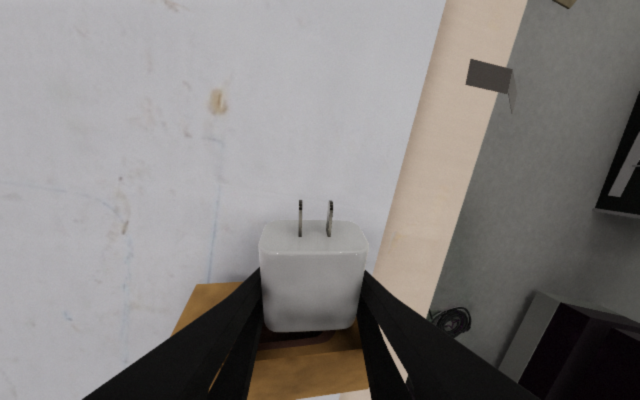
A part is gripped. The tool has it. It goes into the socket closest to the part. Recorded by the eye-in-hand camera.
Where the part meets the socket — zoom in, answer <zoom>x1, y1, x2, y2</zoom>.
<zoom>150, 140, 410, 400</zoom>
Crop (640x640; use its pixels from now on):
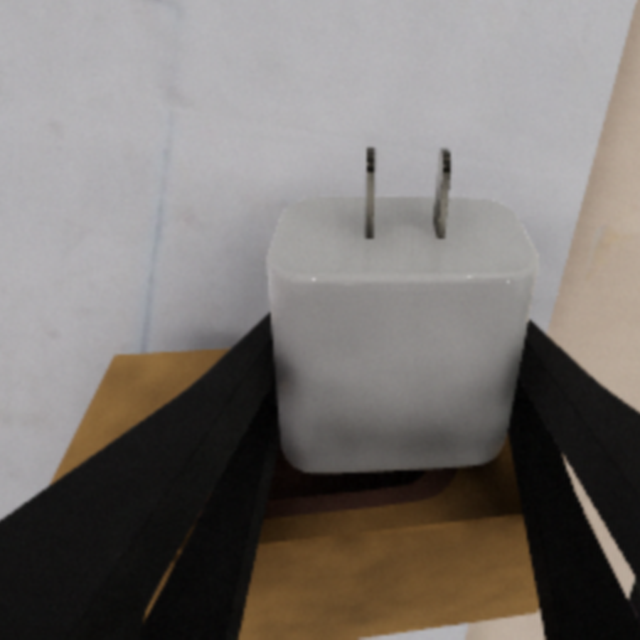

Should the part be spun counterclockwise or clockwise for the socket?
Counterclockwise

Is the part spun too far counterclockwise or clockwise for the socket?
Clockwise

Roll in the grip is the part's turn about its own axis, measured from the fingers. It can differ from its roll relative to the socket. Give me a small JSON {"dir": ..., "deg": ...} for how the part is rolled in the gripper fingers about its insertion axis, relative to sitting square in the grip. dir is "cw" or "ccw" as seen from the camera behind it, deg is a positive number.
{"dir": "ccw", "deg": 3}

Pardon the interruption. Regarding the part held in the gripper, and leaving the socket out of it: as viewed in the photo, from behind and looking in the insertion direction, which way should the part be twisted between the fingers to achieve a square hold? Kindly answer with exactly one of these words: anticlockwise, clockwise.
clockwise

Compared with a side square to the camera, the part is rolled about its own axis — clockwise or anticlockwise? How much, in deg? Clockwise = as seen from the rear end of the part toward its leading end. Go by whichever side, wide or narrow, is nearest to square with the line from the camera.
Anticlockwise, 5 deg

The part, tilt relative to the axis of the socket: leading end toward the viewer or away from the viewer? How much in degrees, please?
Toward, 6 deg

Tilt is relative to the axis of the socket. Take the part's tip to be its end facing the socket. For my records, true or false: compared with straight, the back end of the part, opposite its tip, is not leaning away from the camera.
False

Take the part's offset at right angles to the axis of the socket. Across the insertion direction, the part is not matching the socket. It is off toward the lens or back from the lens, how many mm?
Toward the lens, 1.7 mm.

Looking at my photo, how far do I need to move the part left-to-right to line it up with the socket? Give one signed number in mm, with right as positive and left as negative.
-16.1 mm
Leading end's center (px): [394, 414]
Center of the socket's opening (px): [322, 422]
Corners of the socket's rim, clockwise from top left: [223, 371], [421, 358], [440, 483], [188, 508]
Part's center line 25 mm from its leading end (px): [399, 327]
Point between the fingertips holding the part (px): [398, 327]
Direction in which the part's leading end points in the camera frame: [-0.06, 0.92, 0.38]
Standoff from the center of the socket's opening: 4.2 mm
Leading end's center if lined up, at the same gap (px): [322, 410]
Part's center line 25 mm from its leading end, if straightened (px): [399, 337]
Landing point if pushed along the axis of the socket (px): [393, 425]
